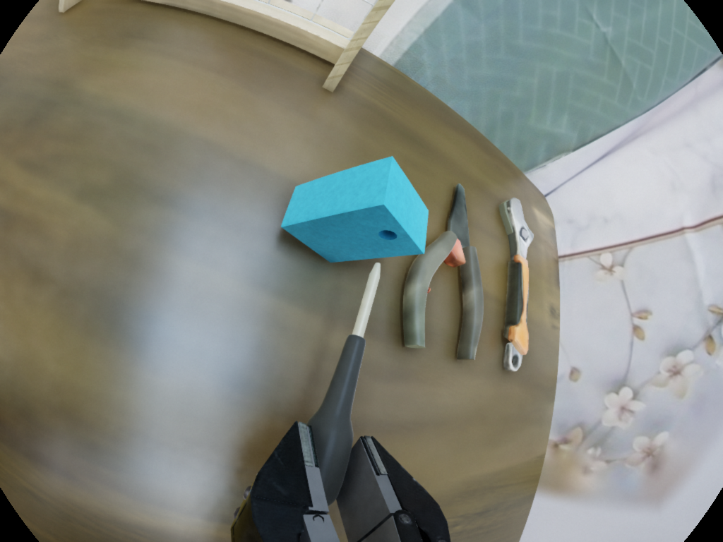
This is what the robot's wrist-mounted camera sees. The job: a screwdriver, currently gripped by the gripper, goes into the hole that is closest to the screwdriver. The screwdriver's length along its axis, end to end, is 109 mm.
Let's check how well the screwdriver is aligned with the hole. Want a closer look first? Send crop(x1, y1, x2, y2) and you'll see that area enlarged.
crop(320, 180, 470, 330)
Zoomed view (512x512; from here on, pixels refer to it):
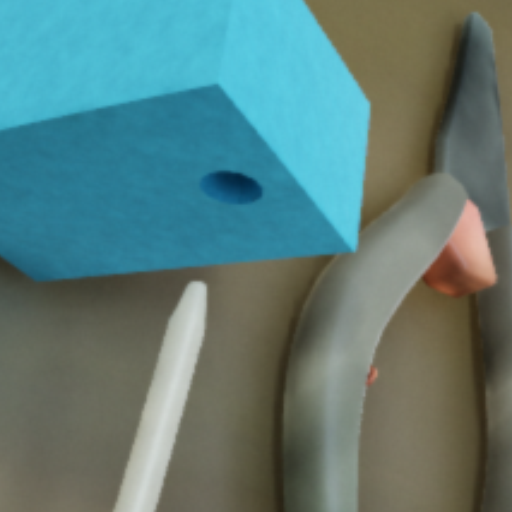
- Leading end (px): (198, 285)
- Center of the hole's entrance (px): (231, 188)
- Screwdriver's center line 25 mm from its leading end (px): (148, 463)
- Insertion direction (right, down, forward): [0.19, -0.91, 0.37]
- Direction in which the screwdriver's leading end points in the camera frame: [0.27, -0.88, 0.39]
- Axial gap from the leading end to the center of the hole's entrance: 16.9 mm
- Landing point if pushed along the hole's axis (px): (218, 176)
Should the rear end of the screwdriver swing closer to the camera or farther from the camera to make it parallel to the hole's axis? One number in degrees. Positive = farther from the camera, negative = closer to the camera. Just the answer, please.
+1
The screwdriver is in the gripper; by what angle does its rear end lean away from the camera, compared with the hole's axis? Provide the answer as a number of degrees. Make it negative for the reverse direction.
-1
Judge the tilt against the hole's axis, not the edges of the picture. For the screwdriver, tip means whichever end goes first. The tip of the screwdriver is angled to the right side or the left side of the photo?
It is angled to the right side.
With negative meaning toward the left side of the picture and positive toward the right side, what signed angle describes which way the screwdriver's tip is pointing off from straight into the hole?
+5°
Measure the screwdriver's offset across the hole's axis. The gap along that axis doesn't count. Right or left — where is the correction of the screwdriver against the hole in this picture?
Right
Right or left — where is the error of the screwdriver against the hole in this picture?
Left
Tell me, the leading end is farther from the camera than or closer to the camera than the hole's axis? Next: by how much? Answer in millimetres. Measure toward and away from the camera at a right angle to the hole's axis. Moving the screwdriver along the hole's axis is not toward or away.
Closer, 2.7 mm
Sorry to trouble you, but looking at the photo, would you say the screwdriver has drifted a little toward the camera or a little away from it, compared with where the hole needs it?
toward
